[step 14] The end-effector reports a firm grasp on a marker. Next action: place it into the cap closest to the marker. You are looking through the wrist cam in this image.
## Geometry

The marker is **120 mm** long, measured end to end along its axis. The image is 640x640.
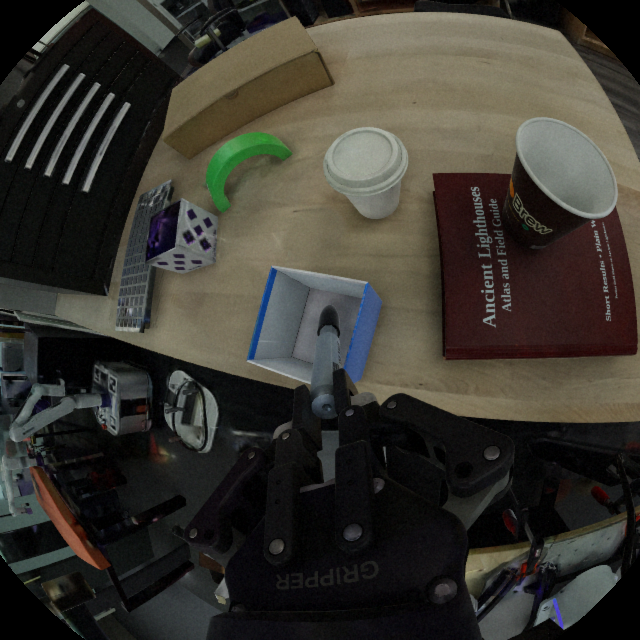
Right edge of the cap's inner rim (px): (338, 334)
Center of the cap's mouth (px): (328, 333)
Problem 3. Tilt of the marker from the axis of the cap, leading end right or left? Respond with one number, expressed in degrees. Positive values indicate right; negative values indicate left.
-1
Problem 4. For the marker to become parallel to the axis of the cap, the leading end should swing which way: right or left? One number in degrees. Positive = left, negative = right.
-1
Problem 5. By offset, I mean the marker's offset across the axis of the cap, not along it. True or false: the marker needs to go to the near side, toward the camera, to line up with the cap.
False
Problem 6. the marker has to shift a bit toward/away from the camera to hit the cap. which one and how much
away, 3 mm
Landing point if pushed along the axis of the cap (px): (328, 331)
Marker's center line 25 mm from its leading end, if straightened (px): (327, 348)
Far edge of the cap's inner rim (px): (328, 341)
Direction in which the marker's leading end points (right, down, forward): [0.03, -0.31, 0.95]
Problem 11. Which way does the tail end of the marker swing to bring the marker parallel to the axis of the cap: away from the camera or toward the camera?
Away
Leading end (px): (328, 332)
